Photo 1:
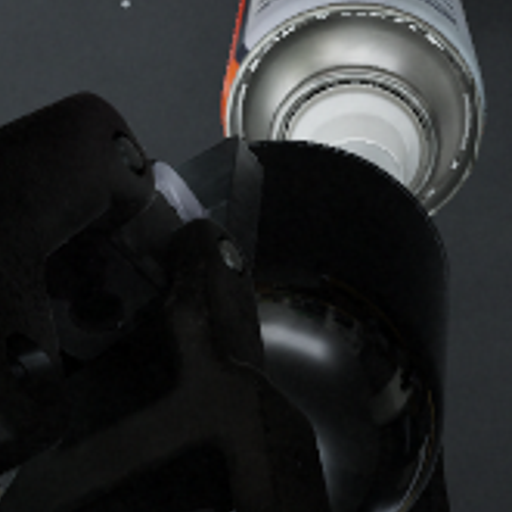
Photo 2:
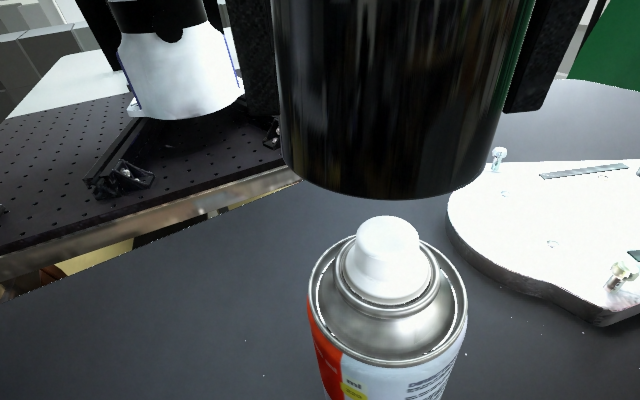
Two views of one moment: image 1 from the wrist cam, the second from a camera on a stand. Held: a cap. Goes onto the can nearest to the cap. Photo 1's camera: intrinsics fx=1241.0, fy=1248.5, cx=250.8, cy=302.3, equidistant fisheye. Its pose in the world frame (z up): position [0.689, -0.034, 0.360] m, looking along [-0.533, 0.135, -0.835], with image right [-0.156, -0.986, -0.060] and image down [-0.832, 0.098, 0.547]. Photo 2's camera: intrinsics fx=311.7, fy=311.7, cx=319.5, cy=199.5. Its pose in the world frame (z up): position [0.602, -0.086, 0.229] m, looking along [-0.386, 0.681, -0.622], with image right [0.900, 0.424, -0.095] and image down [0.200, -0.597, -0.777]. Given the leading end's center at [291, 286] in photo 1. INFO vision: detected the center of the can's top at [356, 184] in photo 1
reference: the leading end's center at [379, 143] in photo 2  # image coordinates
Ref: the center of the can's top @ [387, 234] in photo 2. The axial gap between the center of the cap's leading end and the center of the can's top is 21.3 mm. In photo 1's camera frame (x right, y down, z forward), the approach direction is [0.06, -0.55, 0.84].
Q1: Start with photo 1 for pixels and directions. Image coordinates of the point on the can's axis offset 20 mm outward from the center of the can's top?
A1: [357, 241]

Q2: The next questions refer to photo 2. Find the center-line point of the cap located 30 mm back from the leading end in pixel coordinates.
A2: [391, 16]

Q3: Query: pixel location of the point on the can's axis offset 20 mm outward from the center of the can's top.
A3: [390, 175]

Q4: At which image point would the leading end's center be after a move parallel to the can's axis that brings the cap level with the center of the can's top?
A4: [377, 204]

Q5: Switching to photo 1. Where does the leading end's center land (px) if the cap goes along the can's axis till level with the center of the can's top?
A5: [295, 222]

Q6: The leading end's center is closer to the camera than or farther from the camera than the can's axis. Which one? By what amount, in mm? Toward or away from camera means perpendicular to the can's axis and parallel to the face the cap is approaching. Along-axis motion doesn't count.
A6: Farther, 8.0 mm

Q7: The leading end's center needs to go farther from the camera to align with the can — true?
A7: No

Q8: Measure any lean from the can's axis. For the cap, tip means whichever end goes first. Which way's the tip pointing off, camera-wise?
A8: Away from the camera.

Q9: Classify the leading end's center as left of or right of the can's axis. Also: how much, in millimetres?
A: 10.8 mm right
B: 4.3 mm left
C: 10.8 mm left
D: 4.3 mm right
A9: C

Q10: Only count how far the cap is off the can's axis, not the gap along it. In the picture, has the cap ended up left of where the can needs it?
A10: Yes

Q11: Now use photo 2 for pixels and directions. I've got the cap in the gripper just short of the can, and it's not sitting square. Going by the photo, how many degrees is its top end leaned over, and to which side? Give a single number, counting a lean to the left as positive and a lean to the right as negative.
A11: -4°

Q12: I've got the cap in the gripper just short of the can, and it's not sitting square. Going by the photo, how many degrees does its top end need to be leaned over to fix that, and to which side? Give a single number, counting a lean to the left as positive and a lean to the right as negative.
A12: 4°
